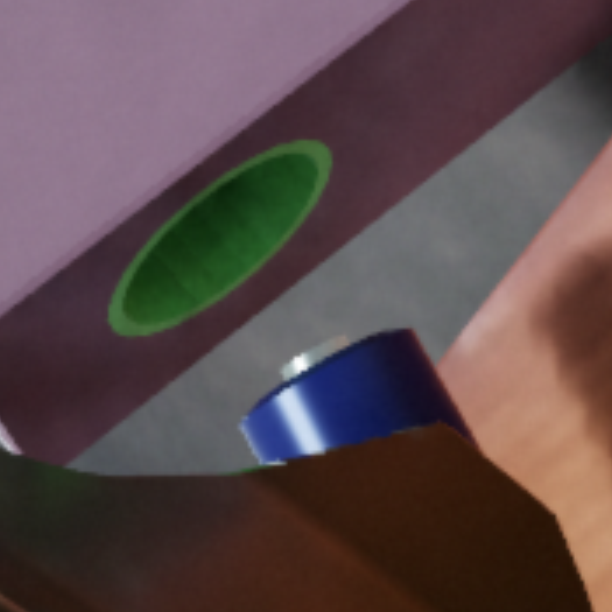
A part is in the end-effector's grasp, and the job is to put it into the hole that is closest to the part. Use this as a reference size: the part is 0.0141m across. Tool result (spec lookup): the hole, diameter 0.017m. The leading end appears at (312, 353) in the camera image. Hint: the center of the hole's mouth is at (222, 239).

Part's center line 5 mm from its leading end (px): (346, 413)
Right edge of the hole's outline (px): (315, 159)
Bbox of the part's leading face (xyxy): [240, 311, 385, 394]
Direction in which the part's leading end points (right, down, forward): [-0.50, -0.86, 0.09]
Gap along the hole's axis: 7.9 mm
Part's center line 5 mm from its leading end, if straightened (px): (356, 403)
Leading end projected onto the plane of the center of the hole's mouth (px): (244, 274)

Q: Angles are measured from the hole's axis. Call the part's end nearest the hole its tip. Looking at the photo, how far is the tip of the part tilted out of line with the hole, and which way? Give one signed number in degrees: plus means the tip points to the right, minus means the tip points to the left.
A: 12°

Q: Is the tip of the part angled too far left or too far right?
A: Too far right

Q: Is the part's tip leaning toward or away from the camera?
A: It's leaning toward the camera.

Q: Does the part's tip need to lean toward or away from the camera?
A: It needs to lean away from the camera.

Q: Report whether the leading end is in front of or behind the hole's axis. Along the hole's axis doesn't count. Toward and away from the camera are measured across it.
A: Behind

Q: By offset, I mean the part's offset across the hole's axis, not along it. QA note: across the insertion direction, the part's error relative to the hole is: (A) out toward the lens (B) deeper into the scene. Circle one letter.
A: B
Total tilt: 16 degrees
